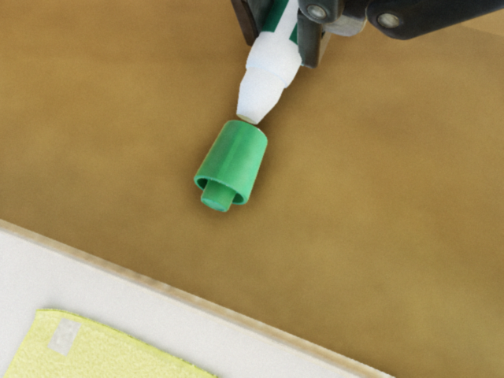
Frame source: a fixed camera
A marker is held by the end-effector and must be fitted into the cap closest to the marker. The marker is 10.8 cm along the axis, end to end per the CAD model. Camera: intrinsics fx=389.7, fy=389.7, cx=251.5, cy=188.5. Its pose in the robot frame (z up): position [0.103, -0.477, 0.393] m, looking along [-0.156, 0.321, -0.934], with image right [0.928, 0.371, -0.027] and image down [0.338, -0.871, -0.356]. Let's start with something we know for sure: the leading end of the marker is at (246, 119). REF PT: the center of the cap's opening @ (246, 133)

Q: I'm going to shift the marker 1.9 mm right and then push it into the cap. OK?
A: Not yet. Tilt the marker's back end 17 deg farther from the camera, pivoting on its leading end. Then make that move, and slide it straight in.
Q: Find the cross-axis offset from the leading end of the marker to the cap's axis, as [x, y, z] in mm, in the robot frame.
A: [1.8, 0.0, -0.7]
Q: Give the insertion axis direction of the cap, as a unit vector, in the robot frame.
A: [0.00, -1.00, 0.00]
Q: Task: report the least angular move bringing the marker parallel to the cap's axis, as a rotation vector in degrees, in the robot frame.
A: [-17, 0, 5]
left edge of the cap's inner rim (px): (226, 124)
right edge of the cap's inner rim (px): (265, 142)
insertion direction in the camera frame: [-0.37, 0.87, -0.32]
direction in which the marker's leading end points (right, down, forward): [-0.42, 0.91, -0.02]
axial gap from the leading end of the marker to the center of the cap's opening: 5.1 mm
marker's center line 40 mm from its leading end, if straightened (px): (285, 34)
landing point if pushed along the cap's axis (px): (241, 131)
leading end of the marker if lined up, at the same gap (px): (251, 121)
